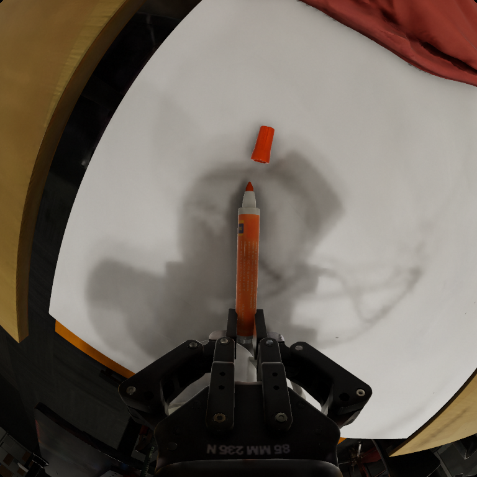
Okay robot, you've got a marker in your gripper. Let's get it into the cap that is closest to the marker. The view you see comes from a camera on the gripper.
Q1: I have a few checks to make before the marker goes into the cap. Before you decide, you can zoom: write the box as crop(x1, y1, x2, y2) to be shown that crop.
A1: crop(190, 150, 290, 250)
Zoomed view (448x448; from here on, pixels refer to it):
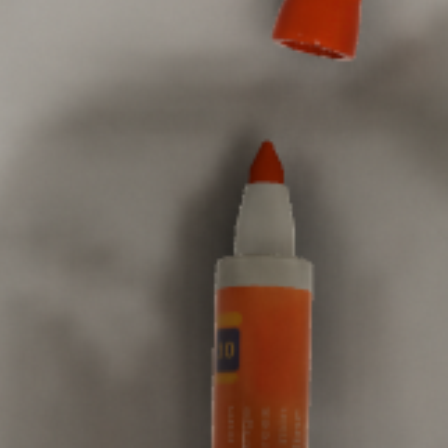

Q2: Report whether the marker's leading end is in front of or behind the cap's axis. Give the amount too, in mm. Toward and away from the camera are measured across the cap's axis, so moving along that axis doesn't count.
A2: Can't tell exactly from this view: somewhere between 6 mm in front and 11 mm behind. I'd look again from closer, or from another side.

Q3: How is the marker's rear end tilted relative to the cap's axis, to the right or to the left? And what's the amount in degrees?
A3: 12° right

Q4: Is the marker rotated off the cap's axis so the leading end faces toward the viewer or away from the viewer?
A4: away
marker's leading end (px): (267, 139)
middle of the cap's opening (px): (312, 49)
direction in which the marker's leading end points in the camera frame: [0.03, -1.00, 0.04]
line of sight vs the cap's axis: 83°
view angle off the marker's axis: 73°
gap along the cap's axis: 17 mm
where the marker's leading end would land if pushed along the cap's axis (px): (289, 46)
